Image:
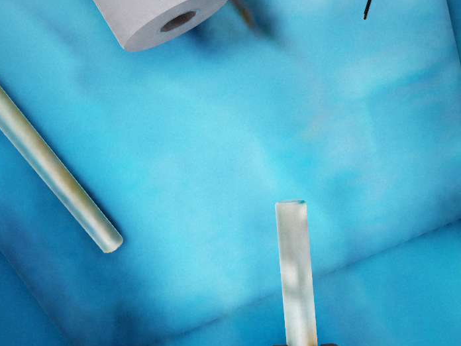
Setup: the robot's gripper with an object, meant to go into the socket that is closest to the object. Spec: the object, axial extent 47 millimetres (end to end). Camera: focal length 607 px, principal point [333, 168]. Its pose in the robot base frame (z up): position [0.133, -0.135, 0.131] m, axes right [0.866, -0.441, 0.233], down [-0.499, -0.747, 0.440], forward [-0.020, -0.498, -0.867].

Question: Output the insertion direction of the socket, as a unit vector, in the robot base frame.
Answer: [0.00, 0.91, -0.41]

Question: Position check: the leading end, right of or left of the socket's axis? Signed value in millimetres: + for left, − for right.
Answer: -0.8

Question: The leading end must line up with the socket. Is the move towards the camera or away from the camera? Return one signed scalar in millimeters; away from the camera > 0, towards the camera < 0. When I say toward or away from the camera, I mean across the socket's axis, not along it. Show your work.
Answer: Leading end at [290, 201], socket at [178, 21]
Gap along the axis ≈ 33.0 mm
Pushed straight in, it lands at [186, 25]
Its miss has a component of 7.1 px away from the camera
Scale that way ≈ 1.45 px/mm
Offset = 7.1 / 1.45 = 4.9 mm
So: -4.9

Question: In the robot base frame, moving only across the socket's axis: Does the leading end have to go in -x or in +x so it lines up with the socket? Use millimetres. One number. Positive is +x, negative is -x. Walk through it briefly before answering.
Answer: Move right ≈ -0.8 mm, along [0.99, -0.05, -0.10]
Move away from the camera ≈ -4.9 mm, along [-0.11, -0.41, -0.91]
x: -0.8 × 0.99 + -4.9 × -0.11 = -0.3 mm
So: -0.3

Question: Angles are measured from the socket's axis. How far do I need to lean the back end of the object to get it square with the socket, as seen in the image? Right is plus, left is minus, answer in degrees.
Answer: 26°

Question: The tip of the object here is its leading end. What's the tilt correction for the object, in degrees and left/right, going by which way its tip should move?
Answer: 26° left

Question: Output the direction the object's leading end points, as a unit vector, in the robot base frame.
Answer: [0.43, 0.82, -0.38]

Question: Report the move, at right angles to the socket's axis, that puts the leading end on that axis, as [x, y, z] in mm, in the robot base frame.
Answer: [-0.2, 2.0, 4.5]

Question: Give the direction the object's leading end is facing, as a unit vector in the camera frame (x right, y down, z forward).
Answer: [-0.08, -0.99, -0.08]
